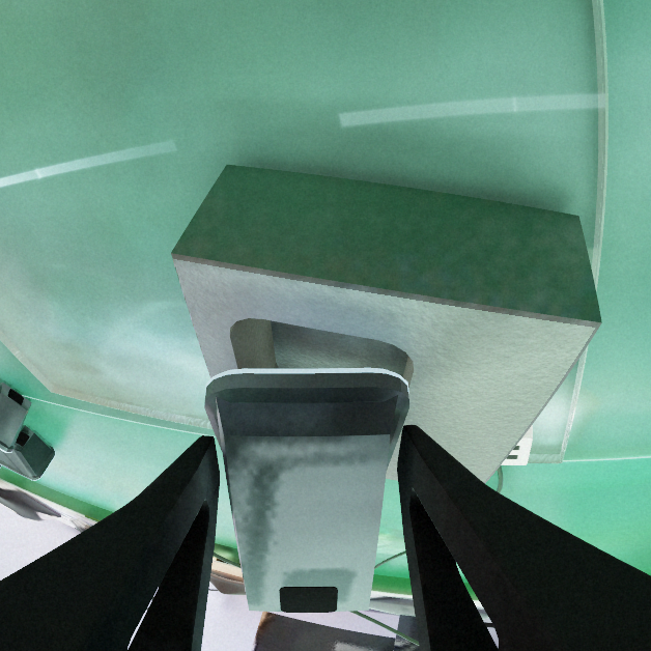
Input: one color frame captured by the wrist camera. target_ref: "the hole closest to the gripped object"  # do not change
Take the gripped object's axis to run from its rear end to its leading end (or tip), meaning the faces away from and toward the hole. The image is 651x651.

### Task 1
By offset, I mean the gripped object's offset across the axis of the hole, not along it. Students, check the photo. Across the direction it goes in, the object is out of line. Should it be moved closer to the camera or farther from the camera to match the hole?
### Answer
Farther
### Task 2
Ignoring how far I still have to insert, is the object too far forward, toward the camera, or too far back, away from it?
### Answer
It's too far forward.
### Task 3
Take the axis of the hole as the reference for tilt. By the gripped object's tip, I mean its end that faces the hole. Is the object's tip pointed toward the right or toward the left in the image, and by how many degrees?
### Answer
Toward the left, 14°
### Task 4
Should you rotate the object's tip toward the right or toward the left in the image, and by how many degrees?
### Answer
Toward the right, 14°
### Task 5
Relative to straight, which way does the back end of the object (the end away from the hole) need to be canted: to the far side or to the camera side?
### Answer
Far side
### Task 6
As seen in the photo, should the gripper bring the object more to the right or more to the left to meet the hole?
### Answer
It should bring it more to the right.
